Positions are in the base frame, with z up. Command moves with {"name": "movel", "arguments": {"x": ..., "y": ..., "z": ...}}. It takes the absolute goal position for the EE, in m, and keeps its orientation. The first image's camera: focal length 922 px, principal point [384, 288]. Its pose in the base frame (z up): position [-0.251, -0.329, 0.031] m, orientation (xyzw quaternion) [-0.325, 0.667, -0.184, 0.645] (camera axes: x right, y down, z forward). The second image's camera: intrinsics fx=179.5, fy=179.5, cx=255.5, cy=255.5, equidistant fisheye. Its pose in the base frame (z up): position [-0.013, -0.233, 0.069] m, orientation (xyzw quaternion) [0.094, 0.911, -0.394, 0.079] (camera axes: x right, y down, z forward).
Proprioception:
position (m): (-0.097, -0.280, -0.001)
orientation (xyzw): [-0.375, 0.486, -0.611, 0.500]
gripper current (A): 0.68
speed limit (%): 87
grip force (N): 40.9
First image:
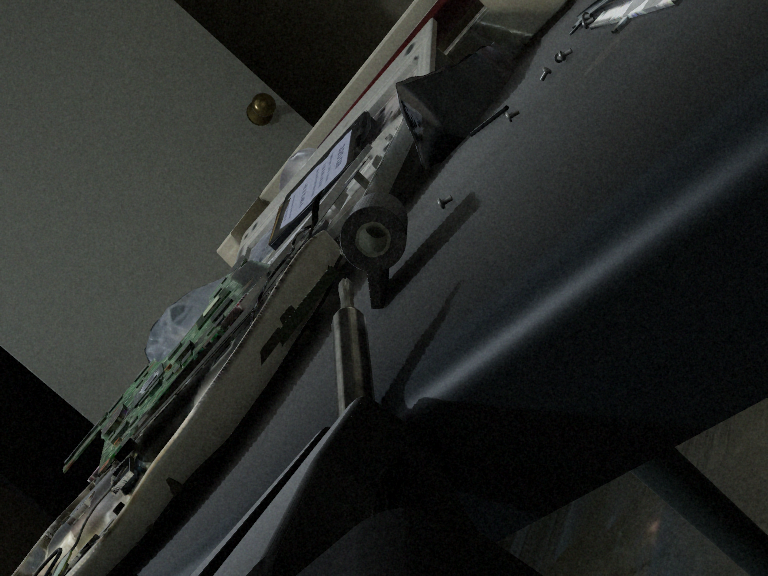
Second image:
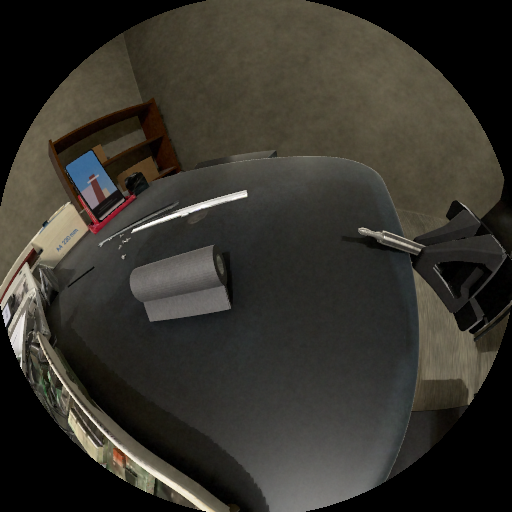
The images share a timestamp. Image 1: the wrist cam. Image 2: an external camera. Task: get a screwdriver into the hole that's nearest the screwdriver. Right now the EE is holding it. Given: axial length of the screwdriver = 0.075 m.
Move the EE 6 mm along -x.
{"name": "movel", "arguments": {"x": -0.103, "y": -0.280, "z": -0.001}}
